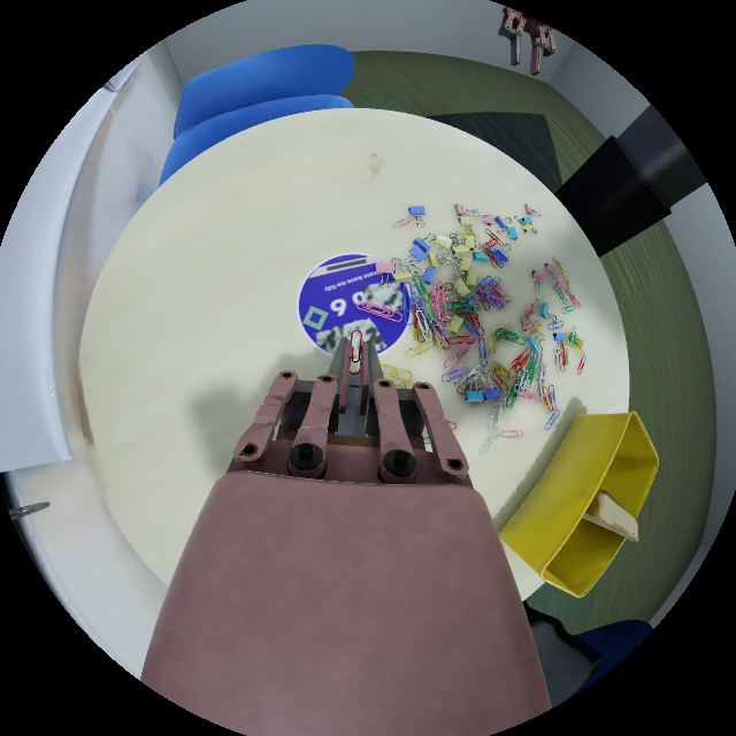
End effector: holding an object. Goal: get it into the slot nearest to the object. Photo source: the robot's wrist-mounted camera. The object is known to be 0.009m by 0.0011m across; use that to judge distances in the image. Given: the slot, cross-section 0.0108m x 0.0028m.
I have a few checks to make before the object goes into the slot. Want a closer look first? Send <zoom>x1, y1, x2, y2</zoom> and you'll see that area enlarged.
<zoom>270, 280, 390, 400</zoom>
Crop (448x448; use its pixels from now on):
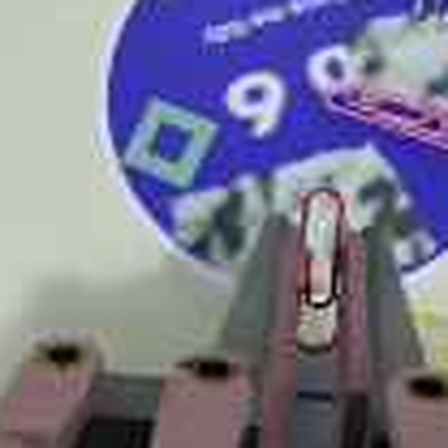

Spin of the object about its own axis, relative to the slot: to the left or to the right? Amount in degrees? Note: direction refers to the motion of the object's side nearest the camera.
Can't tell exactly from this view: probably between 4 deg left and 38 deg right. A closer look or another angle would help.

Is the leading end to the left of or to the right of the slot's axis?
left

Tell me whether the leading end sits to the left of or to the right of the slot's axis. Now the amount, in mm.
2.7 mm left

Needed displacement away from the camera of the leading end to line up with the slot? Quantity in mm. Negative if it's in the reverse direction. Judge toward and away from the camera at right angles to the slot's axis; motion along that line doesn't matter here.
+1.7

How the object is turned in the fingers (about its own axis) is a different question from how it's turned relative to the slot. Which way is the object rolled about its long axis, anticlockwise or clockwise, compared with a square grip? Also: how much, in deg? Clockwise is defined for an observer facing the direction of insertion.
Can't tell exactly from this view: somewhere between 14 deg clockwise and 29 deg anticlockwise. I'd look again from closer, or from another side.
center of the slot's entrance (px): (323, 397)
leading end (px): (314, 353)
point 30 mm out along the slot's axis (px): (339, 257)
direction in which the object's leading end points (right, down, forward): [-0.10, 0.89, 0.45]
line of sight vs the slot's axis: 59 deg
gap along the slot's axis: 10.5 mm
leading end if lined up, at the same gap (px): (328, 350)
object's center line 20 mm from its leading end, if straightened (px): (324, 257)
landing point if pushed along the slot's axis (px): (309, 400)
